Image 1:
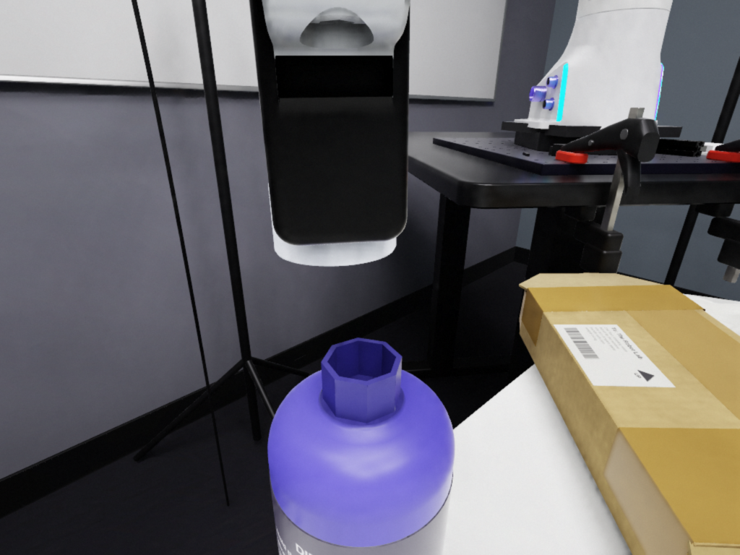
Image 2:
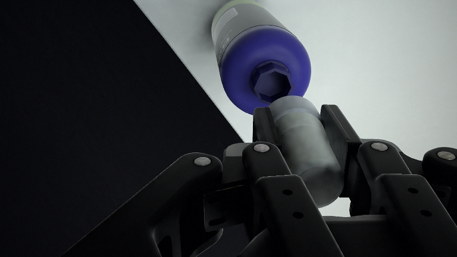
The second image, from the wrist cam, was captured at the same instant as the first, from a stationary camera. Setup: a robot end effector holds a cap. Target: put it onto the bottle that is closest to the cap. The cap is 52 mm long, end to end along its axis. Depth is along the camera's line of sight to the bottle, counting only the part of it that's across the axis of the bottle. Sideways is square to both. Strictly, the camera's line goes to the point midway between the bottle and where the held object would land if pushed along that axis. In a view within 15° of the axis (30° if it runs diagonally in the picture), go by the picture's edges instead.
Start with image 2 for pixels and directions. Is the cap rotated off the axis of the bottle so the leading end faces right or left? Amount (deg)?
Right, 3°

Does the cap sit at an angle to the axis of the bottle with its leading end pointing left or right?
Right

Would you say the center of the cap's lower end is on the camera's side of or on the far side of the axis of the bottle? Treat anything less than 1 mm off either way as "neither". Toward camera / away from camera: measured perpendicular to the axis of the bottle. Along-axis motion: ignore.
Far side
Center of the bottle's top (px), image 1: [362, 359]
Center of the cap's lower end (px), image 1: [336, 247]
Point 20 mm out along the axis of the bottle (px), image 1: [362, 284]
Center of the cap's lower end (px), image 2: [290, 122]
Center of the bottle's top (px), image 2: [274, 87]
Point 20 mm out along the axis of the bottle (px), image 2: [282, 101]
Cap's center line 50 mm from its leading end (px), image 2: [315, 184]
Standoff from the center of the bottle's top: 29.6 mm
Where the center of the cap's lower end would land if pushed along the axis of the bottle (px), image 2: [277, 98]
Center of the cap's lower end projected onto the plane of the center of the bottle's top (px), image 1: [338, 365]
